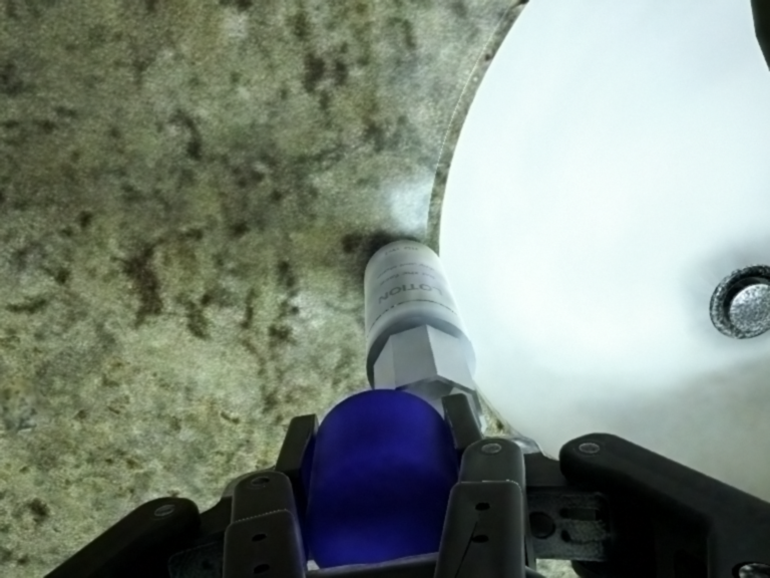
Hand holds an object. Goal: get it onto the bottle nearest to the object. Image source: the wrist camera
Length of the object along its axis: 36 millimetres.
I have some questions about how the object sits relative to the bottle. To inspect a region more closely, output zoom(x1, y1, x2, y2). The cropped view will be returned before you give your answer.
zoom(190, 238, 530, 578)
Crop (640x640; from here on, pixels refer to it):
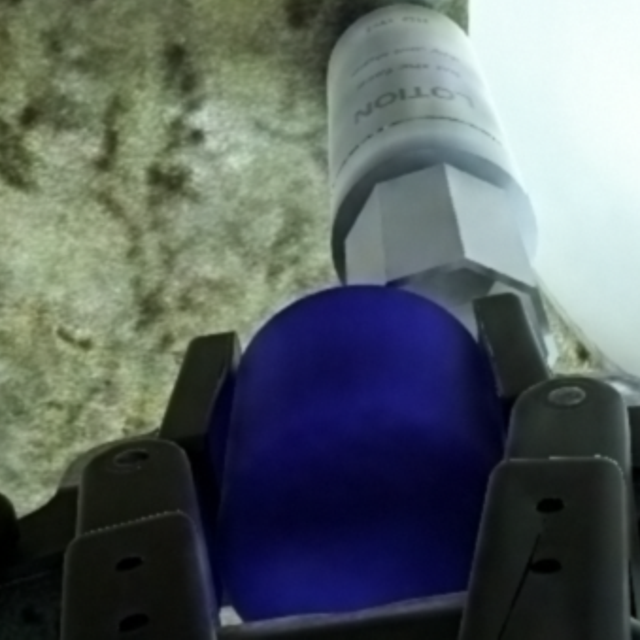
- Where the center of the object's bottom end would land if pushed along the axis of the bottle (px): (360, 368)
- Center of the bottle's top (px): (455, 352)

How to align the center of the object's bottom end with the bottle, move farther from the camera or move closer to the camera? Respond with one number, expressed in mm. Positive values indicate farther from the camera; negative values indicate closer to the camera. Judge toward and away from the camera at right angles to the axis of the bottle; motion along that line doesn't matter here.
-0.6

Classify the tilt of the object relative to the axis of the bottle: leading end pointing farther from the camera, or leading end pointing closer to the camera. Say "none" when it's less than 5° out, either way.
none

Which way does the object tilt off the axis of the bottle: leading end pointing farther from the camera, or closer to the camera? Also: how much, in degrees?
1° farther
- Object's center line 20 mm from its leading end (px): (365, 491)
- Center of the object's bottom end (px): (362, 399)
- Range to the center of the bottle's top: 18.1 cm
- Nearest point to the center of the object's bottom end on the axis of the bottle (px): (461, 382)
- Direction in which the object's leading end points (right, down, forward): [-0.02, -0.34, 0.94]

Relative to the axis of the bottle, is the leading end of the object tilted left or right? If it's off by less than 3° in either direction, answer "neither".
neither

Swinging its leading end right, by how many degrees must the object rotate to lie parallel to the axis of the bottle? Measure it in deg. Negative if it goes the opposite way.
-1
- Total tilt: 2°
